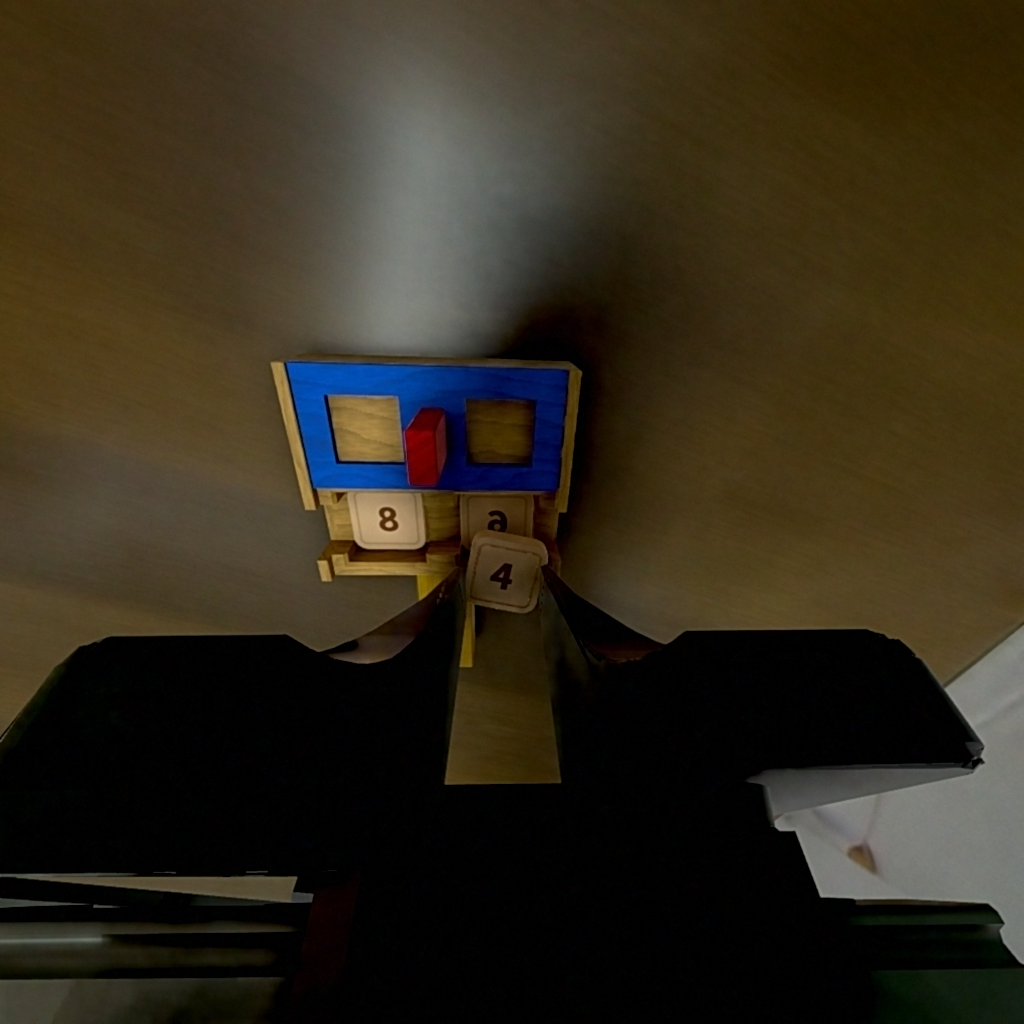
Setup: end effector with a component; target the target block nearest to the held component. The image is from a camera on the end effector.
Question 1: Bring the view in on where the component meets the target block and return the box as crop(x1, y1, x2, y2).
crop(400, 450, 610, 660)
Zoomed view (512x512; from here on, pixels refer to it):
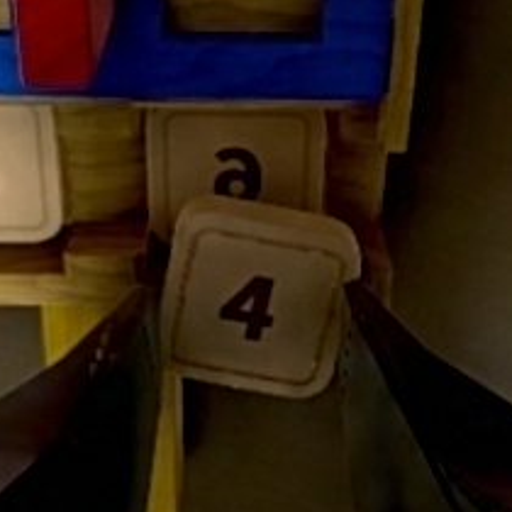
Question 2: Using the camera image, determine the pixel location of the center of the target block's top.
[236, 176]
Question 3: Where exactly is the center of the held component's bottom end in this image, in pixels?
[255, 286]
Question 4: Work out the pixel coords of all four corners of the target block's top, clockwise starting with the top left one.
[144, 94], [329, 96], [320, 251], [149, 251]
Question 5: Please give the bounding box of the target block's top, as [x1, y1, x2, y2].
[144, 94, 329, 251]
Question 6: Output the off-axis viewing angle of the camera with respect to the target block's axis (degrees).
29°
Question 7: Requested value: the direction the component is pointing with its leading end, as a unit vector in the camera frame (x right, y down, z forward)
[-0.02, -0.31, 0.95]
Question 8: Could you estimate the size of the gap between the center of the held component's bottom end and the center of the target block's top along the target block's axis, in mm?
10.1 mm
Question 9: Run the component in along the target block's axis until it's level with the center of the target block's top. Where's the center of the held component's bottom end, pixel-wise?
[254, 250]
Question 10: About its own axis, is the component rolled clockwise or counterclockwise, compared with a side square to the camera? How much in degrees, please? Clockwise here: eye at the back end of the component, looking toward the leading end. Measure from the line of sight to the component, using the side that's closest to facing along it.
clockwise, 12°
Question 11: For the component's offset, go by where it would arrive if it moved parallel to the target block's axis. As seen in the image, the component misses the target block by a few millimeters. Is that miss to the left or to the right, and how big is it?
To the right, 2.6 mm
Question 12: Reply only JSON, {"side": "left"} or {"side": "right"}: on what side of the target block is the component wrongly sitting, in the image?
{"side": "right"}
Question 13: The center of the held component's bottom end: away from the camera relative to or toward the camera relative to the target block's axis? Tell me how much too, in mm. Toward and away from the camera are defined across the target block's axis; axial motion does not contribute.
away, 14.1 mm
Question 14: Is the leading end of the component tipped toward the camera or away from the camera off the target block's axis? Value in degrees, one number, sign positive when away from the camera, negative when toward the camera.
+10
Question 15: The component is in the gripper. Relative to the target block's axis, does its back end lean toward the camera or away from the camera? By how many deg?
toward, 10°
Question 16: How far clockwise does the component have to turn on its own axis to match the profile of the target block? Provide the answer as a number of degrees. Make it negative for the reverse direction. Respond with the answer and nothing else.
-11
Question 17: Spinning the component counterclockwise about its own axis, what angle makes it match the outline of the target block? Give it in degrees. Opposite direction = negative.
+11
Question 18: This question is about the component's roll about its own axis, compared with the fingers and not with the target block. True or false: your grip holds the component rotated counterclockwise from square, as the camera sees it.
False
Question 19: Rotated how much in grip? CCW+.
-13°
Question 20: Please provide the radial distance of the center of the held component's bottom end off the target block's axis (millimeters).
14.3 mm
